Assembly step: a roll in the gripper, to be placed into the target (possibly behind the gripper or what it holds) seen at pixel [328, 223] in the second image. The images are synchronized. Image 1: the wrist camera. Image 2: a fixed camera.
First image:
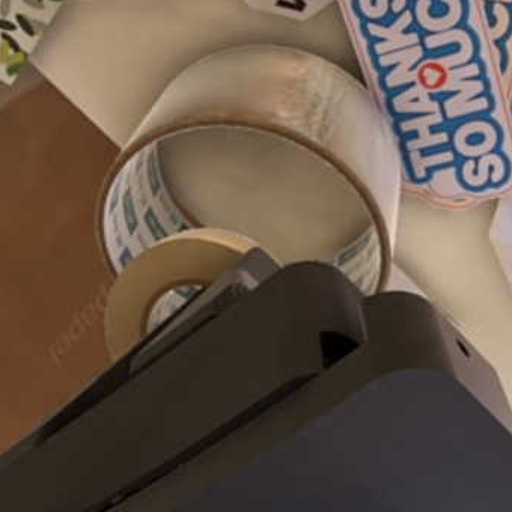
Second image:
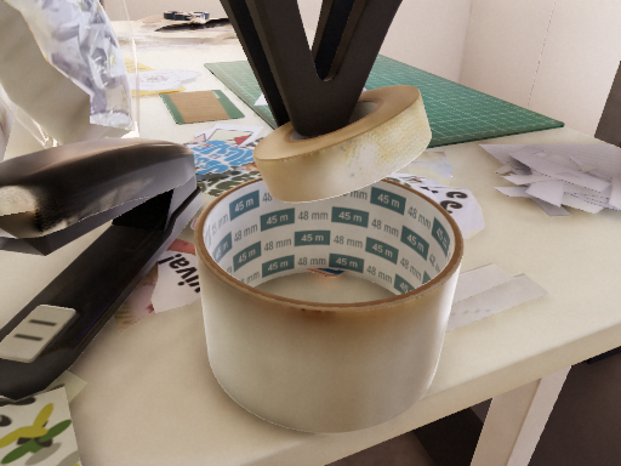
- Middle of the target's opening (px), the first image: x=237, y=253
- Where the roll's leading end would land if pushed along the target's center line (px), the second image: x=342, y=228
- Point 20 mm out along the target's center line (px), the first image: x=218, y=300
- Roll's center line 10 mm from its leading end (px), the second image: x=335, y=127
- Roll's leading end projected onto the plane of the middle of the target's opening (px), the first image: x=232, y=267
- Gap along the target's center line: 22 mm
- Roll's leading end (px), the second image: x=347, y=161
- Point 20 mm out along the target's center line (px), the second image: x=331, y=162

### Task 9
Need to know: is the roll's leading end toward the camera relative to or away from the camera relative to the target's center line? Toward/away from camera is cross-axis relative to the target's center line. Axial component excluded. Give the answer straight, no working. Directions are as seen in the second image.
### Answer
Toward

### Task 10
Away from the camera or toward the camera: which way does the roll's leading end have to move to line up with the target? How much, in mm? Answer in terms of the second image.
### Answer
Away, 3 mm
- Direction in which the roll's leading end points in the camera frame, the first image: [0.34, -0.08, 0.94]
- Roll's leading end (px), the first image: x=211, y=320

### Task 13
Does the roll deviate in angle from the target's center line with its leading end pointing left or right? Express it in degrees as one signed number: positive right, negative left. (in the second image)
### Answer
23

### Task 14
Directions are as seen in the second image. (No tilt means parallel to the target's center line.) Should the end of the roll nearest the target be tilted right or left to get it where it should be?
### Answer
left

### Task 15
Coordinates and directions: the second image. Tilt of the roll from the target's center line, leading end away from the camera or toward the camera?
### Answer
Toward

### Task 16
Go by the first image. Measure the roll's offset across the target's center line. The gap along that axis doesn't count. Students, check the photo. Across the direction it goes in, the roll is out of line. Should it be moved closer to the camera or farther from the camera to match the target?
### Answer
Closer

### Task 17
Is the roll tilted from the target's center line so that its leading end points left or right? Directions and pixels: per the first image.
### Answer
Right
